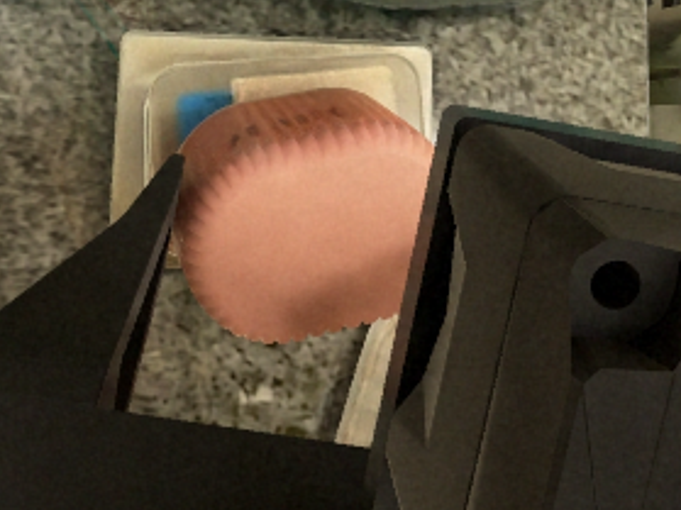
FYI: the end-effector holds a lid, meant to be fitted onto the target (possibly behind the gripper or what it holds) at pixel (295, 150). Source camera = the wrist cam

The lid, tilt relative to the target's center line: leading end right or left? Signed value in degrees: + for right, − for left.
-1
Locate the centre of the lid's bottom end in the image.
(291, 184)
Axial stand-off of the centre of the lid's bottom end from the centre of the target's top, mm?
Can't tell exactly when looking along the axis: probably 0 to 14 mm. A side view would help.
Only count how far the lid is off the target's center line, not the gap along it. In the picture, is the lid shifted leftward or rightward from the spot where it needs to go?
It's shifted leftward.
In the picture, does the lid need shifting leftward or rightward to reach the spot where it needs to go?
It needs shifting rightward.
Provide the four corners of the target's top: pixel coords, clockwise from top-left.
(150, 62), (420, 52), (434, 235), (155, 260)
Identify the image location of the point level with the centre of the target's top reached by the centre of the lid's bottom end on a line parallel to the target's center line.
(288, 183)
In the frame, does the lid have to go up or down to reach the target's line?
It has to go up in the frame.
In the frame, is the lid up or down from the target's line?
It's down from the line in the frame.
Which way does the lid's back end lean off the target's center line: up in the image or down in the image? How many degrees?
9° down
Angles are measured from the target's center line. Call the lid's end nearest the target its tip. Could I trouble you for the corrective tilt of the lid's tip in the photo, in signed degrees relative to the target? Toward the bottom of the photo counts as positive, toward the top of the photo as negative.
+9°
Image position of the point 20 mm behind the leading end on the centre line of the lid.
(311, 205)
